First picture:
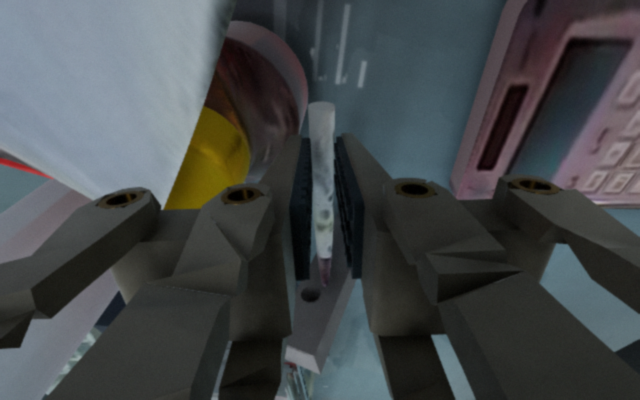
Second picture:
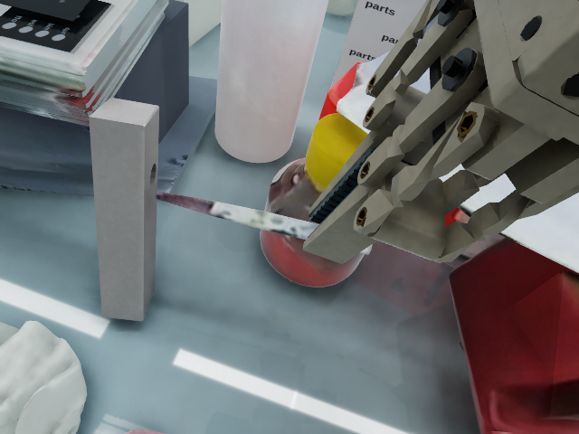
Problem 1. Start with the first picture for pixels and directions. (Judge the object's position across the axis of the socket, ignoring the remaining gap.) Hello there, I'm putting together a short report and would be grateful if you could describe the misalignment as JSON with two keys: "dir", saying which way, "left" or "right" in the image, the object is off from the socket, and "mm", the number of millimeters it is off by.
{"dir": "right", "mm": 9}

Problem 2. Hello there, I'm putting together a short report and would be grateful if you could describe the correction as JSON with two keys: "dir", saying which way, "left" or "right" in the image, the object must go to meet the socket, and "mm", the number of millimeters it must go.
{"dir": "left", "mm": 9}

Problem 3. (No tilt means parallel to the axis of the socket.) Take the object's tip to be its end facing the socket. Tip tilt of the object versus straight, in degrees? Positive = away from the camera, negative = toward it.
+2.1°

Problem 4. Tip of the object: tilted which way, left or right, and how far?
6.4° to the left

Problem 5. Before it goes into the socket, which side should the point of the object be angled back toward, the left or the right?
It should be angled back toward the right.

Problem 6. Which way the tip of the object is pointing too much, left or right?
It points too much to the left.

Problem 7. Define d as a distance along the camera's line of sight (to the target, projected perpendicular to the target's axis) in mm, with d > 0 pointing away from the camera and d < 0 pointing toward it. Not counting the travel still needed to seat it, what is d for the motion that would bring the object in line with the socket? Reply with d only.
-1

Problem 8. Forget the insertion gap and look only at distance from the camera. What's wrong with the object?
Too far from the camera.

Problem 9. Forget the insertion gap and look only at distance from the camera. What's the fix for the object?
Move it toward the camera.
